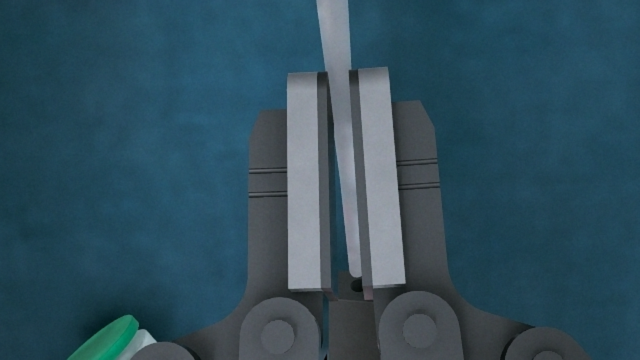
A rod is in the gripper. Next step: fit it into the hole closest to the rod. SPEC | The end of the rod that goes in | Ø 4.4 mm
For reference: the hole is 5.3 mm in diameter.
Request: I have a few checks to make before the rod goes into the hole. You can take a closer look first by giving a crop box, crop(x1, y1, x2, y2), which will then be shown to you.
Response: crop(270, 160, 440, 330)
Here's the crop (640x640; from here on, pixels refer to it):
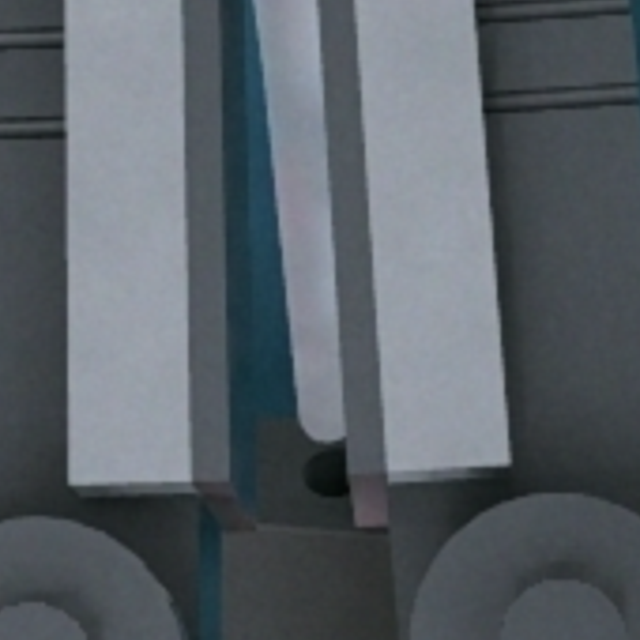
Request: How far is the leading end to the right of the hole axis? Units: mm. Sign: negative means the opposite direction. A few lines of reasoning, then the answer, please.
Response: Leading end at (327, 418), hole at (334, 472)
Gap along the axis ≈ 6.7 mm
Pushed straight in, it lands at (332, 476)
Its miss has a component of 2.3 px to the left
Scale that way ≈ 12.38 px/mm
Offset = 2.3 / 12.38 = 0.2 mm
Answer: -0.2
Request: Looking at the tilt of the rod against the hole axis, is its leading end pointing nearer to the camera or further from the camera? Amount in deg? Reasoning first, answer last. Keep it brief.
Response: If it were straight, the rod would be seen about 44° from end-on
It's seen about 20° from end-on
Its back end leans 44 - 20 = 24° nearer to the camera, so its leading end points further from the camera
Answer: further, 24 degrees
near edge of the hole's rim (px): (336, 497)
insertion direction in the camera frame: [0.10, 0.78, 0.62]
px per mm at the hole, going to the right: 12.4
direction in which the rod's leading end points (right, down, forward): [0.08, 0.46, 0.88]
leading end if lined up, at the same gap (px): (329, 414)
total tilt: 24 degrees
